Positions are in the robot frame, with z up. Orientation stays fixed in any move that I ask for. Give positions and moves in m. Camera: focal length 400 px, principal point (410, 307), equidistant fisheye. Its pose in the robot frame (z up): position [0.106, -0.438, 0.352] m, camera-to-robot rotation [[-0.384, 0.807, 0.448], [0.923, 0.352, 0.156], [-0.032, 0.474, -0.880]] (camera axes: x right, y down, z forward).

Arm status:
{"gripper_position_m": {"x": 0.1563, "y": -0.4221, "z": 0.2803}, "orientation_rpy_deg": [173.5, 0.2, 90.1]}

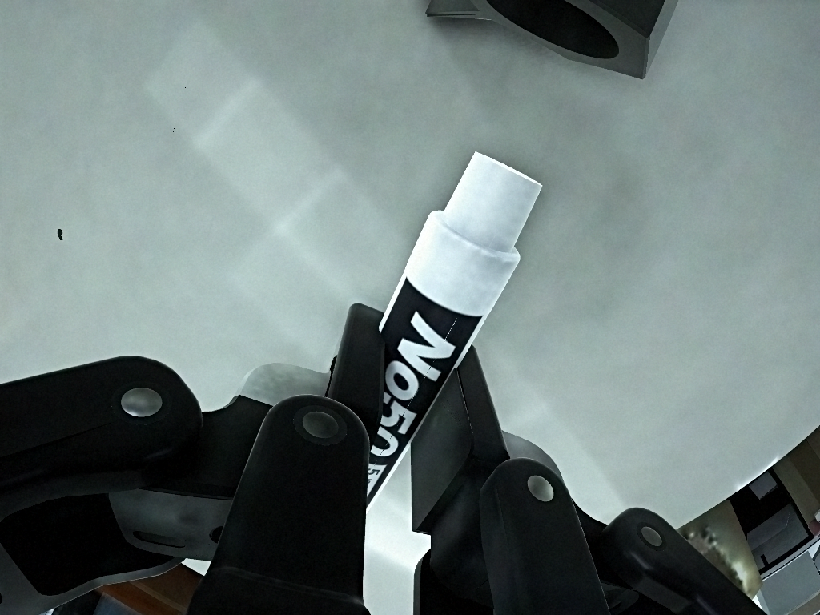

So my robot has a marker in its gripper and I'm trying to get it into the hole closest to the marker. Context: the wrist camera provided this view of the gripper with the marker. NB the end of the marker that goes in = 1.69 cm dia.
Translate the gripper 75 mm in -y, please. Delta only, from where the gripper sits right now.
{"x": 0.0000, "y": -0.0750, "z": 0.0000}
